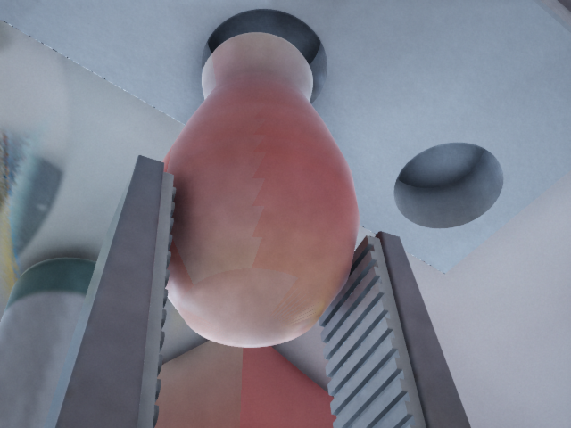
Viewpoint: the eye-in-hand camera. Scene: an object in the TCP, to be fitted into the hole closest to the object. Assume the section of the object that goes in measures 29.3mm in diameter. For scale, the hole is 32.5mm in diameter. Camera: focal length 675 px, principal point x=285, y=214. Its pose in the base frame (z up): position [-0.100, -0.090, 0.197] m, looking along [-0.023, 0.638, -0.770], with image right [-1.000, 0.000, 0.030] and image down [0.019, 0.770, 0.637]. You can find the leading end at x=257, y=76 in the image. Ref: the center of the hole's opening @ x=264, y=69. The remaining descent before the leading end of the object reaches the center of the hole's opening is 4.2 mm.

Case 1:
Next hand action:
Tilt the object's back end 8° toward the viewer, pivoting on its leading end. Move the object 2 mm to the right. Then guide it straight in.
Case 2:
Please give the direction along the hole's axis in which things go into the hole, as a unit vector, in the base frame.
[0.00, 0.00, -1.00]
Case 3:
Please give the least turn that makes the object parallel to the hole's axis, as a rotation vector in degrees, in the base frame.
[8, -1, 0]
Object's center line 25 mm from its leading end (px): x=256, y=142
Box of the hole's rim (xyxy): [201, 8, 327, 122]
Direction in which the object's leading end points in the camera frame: [-0.02, -0.74, 0.67]
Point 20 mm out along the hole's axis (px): x=265, y=109
